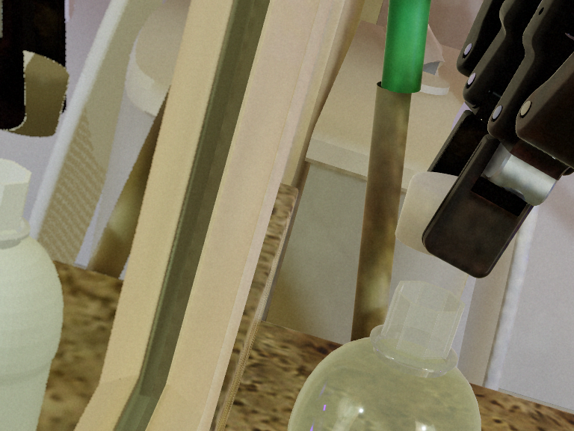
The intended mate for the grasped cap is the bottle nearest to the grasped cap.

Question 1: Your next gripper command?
Tilt the grasped cap's top 3° right and 5° toward the camera, pivoting on its leading end. Move the grasped cap 0.0020 m right and 0.0052 m away from the camera. Then push it straight on.

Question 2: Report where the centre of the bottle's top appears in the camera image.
(430, 296)

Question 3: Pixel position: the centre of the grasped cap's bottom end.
(440, 246)

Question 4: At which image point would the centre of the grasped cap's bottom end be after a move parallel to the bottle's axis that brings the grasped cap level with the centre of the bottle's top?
(422, 300)
